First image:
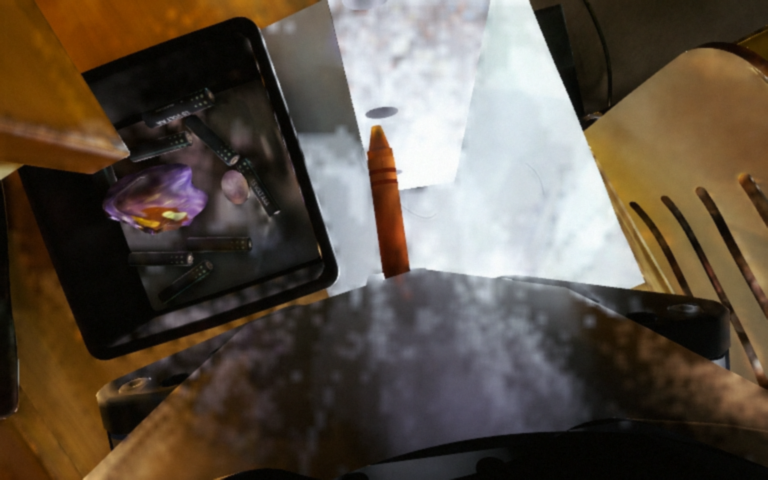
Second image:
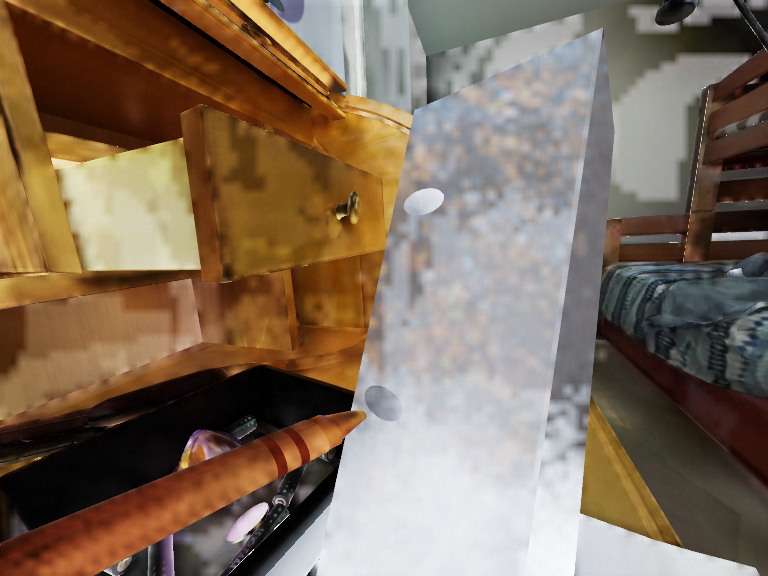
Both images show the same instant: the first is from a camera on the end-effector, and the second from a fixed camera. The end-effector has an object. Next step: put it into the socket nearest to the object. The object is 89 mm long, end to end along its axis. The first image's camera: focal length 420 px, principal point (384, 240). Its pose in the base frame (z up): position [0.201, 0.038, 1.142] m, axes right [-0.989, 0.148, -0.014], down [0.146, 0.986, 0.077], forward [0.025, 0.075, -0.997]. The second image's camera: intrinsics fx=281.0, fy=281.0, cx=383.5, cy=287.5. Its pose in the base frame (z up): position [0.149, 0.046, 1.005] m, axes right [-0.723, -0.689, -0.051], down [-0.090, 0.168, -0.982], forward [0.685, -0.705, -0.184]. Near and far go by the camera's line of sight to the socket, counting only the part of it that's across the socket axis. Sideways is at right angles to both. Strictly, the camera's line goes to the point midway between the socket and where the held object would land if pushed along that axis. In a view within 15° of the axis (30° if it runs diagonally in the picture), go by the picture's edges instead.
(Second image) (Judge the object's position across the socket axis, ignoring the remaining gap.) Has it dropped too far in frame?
Yes

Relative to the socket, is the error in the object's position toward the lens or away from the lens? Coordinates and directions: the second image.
Away from the lens

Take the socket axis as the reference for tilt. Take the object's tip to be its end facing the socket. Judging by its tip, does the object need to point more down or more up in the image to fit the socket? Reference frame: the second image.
down

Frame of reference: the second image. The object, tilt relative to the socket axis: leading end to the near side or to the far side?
Near side
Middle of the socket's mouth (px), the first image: (381, 112)
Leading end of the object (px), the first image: (376, 125)
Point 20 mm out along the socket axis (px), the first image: (388, 154)
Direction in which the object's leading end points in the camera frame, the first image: [-0.14, -0.99, 0.07]
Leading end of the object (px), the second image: (362, 413)
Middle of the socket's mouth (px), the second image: (382, 402)
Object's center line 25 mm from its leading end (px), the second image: (271, 455)
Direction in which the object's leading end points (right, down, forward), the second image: [0.70, -0.02, 0.72]
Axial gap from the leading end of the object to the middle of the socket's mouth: 3.4 mm
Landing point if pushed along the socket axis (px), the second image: (371, 412)
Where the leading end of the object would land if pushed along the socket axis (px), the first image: (375, 119)
